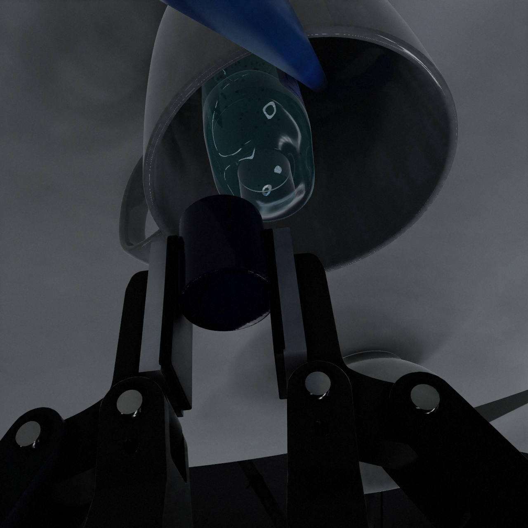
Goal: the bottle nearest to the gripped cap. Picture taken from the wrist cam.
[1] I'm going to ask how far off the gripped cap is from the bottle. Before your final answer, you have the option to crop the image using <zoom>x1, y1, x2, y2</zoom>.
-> <zoom>90, 90, 340, 340</zoom>
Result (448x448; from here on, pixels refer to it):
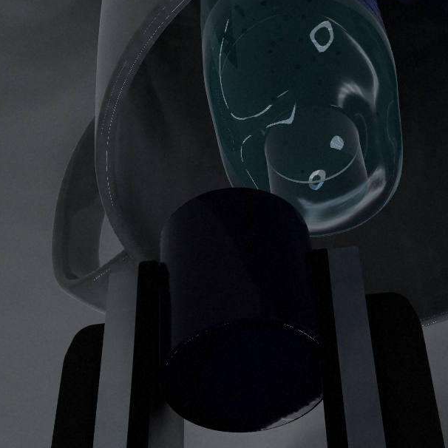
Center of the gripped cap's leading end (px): [234, 245]
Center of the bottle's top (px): [311, 145]
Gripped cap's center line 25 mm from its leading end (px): [248, 374]
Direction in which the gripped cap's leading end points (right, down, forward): [-0.13, -0.72, 0.68]
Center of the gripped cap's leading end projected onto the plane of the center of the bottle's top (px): [227, 167]
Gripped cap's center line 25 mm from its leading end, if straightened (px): [248, 380]

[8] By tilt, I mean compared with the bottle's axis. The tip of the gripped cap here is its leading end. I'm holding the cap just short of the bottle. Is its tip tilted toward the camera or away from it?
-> Away from the camera.

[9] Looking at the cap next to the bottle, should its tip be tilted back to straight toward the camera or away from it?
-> Its tip should be tilted back toward the camera.

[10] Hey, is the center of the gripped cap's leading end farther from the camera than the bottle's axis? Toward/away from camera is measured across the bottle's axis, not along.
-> Yes

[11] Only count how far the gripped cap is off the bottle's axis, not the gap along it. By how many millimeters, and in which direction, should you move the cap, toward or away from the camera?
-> 2.1 mm toward the camera
